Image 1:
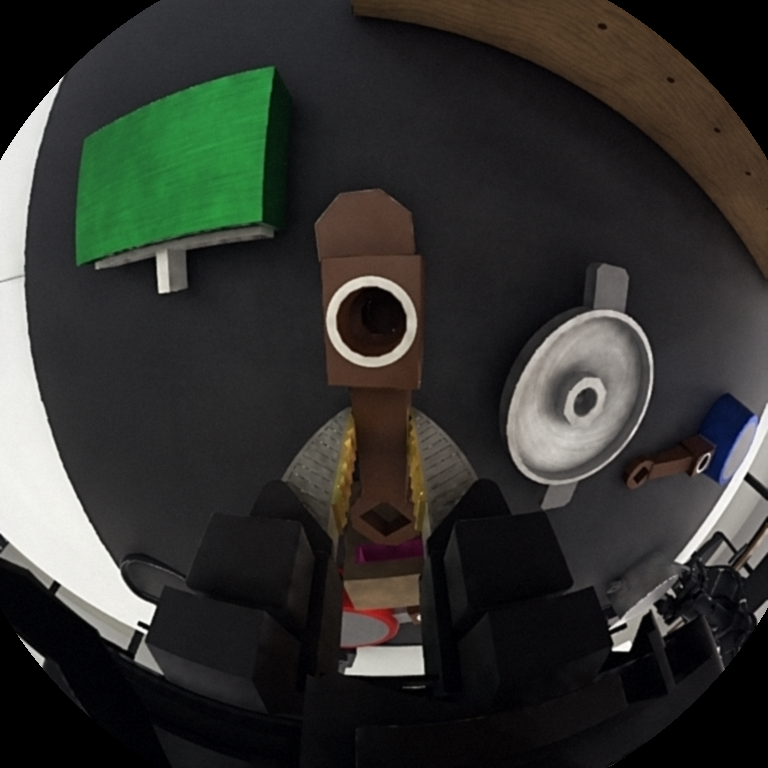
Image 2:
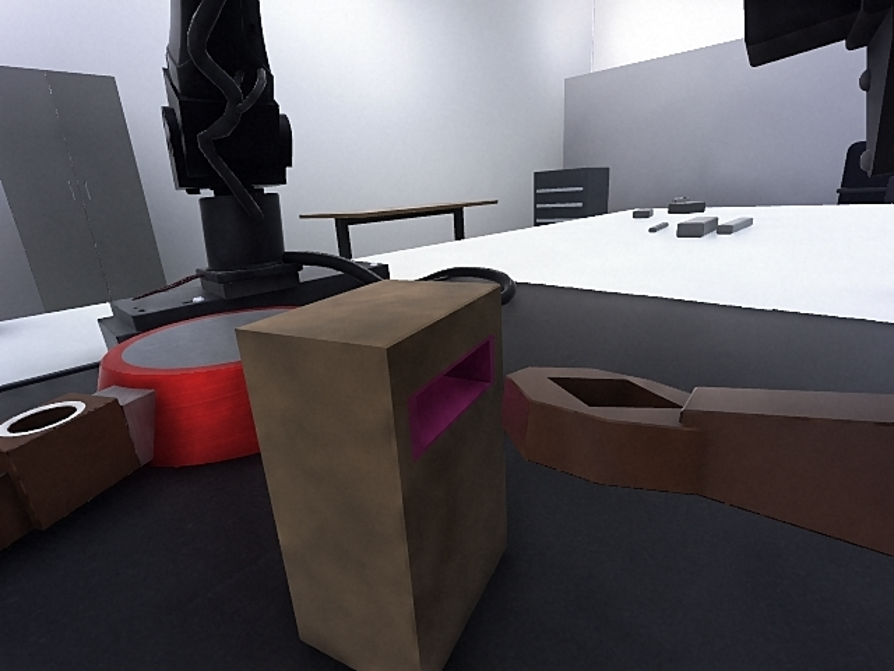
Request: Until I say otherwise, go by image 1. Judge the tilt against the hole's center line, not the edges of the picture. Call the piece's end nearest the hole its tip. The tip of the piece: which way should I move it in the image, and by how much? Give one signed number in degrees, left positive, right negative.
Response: -7°
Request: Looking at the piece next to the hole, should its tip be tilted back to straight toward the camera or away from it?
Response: Its tip should be tilted back away from the camera.
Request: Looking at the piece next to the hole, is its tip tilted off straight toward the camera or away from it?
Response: Its tip is tilted off toward the camera.
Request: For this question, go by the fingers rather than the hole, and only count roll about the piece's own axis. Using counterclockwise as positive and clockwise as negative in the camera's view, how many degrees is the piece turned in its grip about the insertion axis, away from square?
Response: -9°
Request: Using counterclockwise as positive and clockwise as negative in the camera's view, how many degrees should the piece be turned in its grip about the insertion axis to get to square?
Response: +9°
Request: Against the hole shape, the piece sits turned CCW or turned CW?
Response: CW
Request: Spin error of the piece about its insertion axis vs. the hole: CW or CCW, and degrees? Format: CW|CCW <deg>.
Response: CW 11
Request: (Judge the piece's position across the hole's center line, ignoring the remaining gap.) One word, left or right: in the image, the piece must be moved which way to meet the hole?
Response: right
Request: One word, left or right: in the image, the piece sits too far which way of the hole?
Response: left
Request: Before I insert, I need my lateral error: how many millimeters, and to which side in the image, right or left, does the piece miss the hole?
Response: 0.8 mm, left
